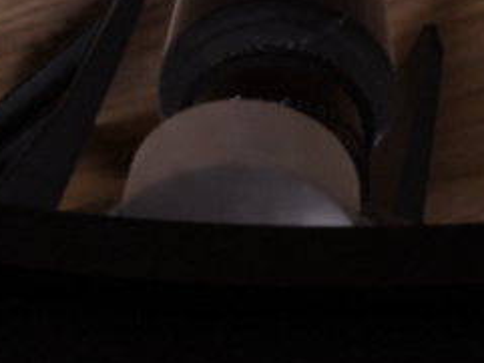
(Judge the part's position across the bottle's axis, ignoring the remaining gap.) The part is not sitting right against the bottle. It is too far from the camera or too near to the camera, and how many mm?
Too near to the camera, by 4 mm.
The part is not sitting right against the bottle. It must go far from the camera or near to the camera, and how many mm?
Far from the camera, by 4 mm.
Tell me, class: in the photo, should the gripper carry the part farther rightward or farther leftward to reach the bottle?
It should carry it farther rightward.
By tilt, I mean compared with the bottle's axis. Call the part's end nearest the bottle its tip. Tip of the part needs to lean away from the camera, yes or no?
No
